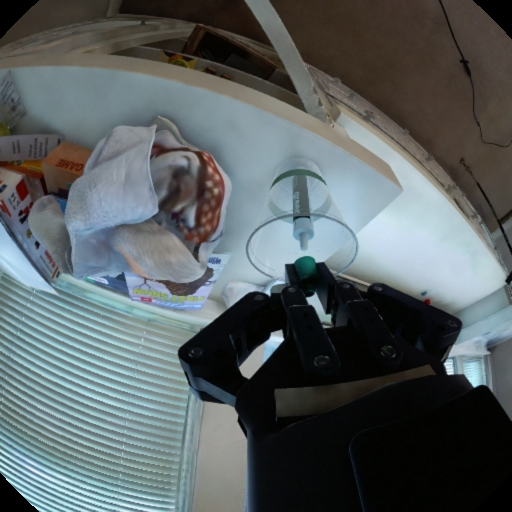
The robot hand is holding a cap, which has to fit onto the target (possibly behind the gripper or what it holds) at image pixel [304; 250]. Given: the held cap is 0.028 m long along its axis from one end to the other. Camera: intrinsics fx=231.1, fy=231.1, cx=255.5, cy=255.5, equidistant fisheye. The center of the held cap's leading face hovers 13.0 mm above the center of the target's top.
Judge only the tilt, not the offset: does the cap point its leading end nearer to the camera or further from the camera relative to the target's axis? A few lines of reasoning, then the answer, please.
If it were straight, the cap would be seen about 56° from end-on
It's seen about 50° from end-on
Its rear end leans 56 - 50 = 6° nearer to the camera, so its leading end points further from the camera
Answer: further

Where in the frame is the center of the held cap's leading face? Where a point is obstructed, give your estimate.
(304, 263)

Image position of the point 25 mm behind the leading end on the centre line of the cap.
(307, 290)

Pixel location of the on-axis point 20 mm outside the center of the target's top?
(305, 271)

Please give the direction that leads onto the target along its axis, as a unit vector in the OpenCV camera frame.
[0.09, -0.81, 0.58]

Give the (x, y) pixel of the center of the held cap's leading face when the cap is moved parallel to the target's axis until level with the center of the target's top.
(303, 249)
